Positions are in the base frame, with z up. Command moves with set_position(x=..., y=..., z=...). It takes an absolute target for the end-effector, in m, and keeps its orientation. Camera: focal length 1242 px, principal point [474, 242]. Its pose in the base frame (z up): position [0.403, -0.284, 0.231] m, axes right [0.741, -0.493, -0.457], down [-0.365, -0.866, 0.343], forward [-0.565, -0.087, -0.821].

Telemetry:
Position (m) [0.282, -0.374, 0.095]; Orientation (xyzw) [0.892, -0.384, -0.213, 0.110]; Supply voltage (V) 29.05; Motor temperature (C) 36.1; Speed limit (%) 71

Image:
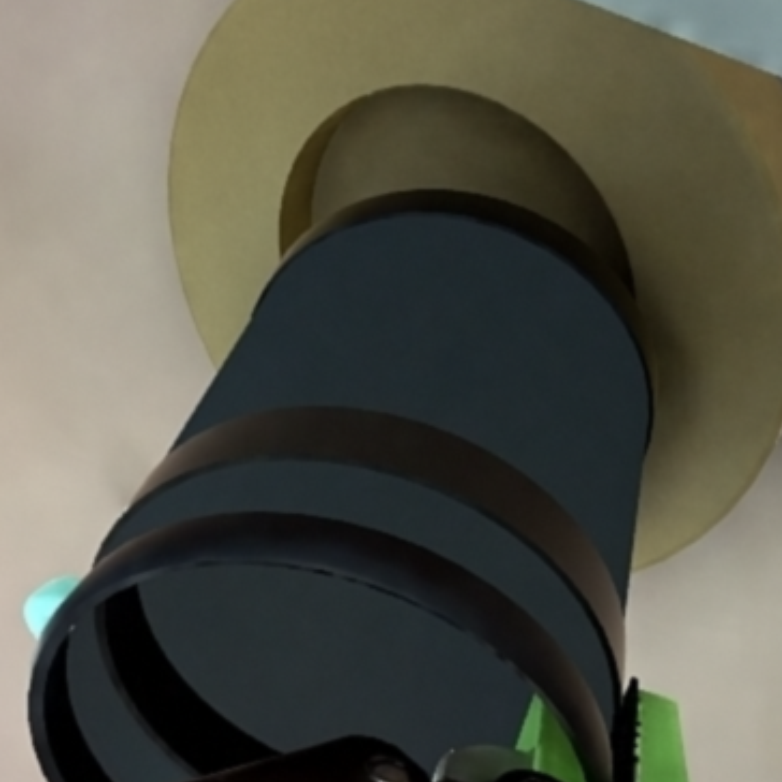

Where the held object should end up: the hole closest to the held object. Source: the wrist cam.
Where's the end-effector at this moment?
[0.282, -0.374, 0.095]
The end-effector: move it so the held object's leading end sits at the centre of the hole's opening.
set_position(x=0.282, y=-0.359, z=0.082)
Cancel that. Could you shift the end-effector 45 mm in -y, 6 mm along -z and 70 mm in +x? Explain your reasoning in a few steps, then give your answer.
Now at [0.282, -0.374, 0.095]
Move by [0.070, -0.045, -0.006]
x: 0.282 + 0.070 = 0.352
y: -0.374 - 0.045 = -0.419
z: 0.095 - 0.006 = 0.089
So: set_position(x=0.352, y=-0.419, z=0.089)
